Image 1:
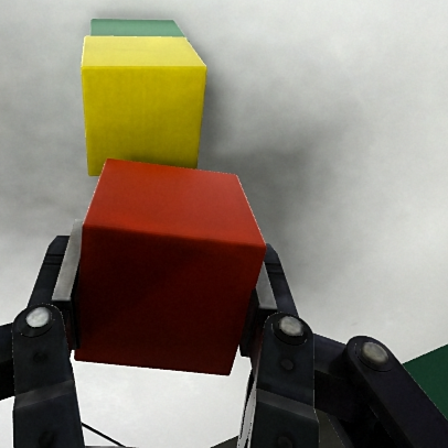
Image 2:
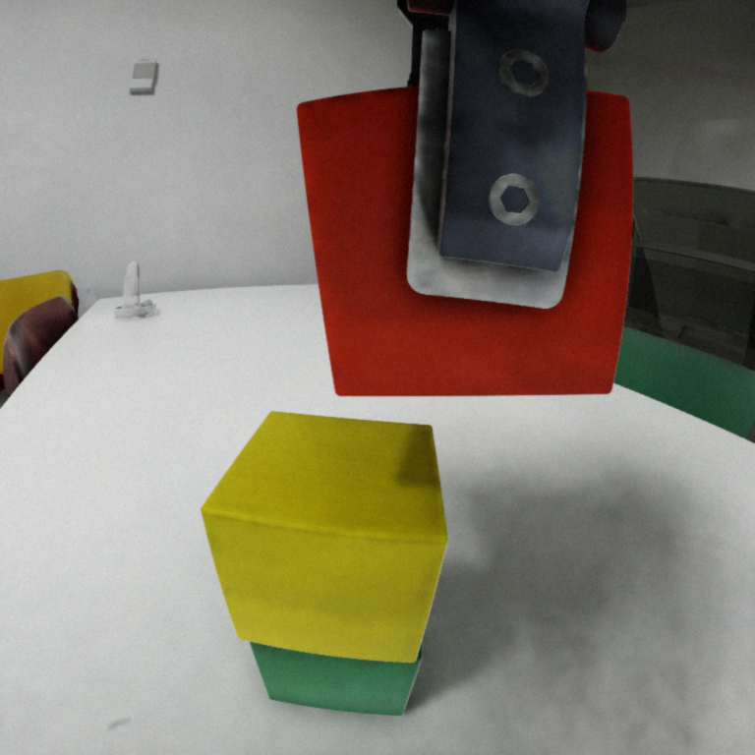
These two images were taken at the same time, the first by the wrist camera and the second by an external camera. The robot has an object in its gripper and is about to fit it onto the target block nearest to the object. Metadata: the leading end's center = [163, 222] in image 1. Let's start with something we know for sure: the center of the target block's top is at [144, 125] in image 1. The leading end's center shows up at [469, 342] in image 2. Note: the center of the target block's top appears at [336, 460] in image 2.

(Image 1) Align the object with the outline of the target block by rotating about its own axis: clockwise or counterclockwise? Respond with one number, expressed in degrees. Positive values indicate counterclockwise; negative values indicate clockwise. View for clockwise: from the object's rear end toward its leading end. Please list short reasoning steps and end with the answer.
Across its leading end, its midline runs from [101, 215] to [224, 229]
Matched to the target block, that would run from [101, 220] to [225, 224]
So it's rolled about 6° clockwise
Final answer: 6
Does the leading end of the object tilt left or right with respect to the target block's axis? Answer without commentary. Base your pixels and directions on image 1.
right
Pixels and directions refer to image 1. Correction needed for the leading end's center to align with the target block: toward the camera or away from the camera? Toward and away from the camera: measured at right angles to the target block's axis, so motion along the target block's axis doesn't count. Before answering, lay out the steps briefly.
Image 1: leading end at [163, 222], target block at [144, 125]
Image 2: leading end at [469, 342], target block at [336, 460]
Let g be the gap along the axis, d the offset away from image 1's camera, and s the offset to the right in image 1
s ≈ -0.9 mm
In image 1 it looks 38.8 mm out along the axis: 0.43 g + 0.9 d + 0.01 s = 38.8
In image 2 it looks 26.0 mm out along the axis: 0.85 g + 0.04 d + 0.53 s = 26.0
Solving: g = 29.8 mm, d = 28.9 mm
Final answer: toward
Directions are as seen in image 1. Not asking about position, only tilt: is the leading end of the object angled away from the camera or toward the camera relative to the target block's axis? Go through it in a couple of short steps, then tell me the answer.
Leading end at [163, 222]
30 mm back along its center line: [163, 268]
If it were straight, that would be at [175, 278]
The difference has a component of 11.0 px toward the camera
At about 2.11 px/mm, that's 11.0 / 2.11 = 5.2 mm
Its rear end leans asin(5.2 / 30) = 10° that way, so its leading end points away from the camera
Final answer: away
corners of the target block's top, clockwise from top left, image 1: [80, 66], [208, 66], [197, 173], [87, 177]
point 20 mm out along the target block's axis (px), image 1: [149, 148]
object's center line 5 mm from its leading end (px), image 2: [469, 321]
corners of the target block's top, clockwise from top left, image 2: [269, 409], [433, 423], [450, 539], [196, 508]
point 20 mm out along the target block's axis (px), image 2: [338, 382]
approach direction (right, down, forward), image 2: [-0.06, 0.94, 0.33]
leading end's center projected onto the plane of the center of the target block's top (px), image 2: [451, 458]
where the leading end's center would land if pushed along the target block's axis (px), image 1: [154, 181]
